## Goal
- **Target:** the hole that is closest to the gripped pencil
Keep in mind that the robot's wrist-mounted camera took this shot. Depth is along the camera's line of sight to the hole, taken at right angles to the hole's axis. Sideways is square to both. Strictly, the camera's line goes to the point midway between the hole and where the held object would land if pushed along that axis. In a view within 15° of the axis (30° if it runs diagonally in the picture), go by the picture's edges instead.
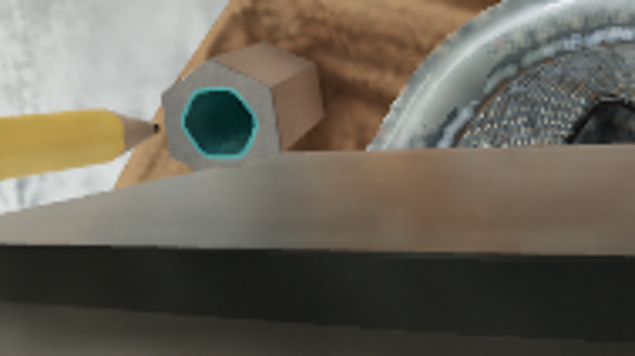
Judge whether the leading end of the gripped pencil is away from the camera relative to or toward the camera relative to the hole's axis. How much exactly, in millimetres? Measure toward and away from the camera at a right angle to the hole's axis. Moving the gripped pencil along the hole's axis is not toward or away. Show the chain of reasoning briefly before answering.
Leading end at (157, 128), hole at (218, 122)
Gap along the axis ≈ 1.1 mm
Pushed straight in, it lands at (159, 127)
Its miss has a component of 54.2 px away from the camera
Scale that way ≈ 6.87 px/mm
Offset = 54.2 / 6.87 = 7.9 mm
Final answer: away, 7.9 mm

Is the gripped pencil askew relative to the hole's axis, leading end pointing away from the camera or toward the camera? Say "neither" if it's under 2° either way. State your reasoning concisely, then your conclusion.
If it were straight, the gripped pencil would be seen about 17° from end-on
It's seen about 25° from end-on
Its tail end leans 25 - 17 = 8° away from the camera, so its leading end points toward the camera
Final answer: toward
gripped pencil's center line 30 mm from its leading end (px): (51, 141)
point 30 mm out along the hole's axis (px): (163, 153)
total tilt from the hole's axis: 10°
